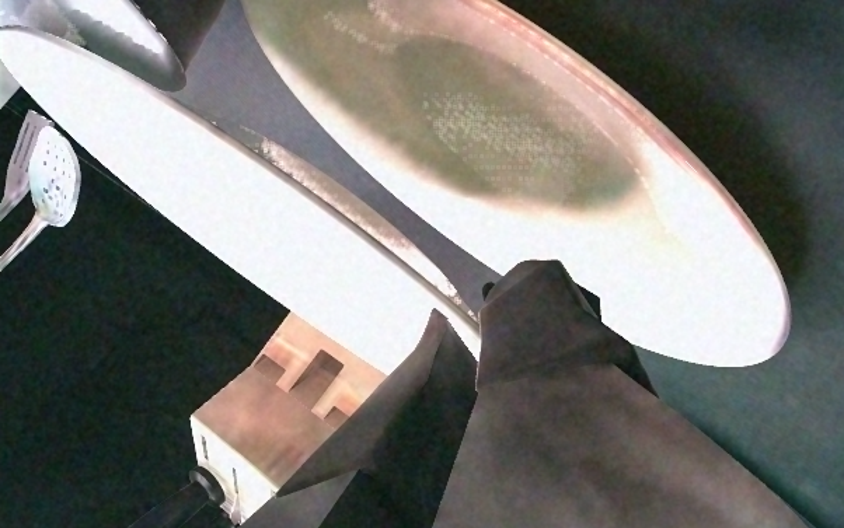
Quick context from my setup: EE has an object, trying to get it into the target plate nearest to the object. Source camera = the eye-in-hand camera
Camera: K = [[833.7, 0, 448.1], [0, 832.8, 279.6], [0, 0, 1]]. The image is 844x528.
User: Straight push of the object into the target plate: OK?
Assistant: No. Swing the object's back end 3° farther from the camera, pivoting on its leading end. Move the object 16 mm right. Then push it straight in.
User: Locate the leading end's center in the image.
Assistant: [330, 226]
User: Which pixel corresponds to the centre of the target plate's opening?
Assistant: [491, 185]
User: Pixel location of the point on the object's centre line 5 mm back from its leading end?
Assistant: [311, 252]
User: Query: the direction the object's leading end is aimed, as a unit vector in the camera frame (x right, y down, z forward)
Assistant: [0.56, -0.80, 0.23]
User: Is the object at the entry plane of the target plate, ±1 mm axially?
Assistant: No
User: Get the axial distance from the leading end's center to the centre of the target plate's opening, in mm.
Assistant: 21 mm
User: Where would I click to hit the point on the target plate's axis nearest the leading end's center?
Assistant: [415, 289]
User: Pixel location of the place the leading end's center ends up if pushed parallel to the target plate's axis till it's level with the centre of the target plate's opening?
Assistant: [410, 122]
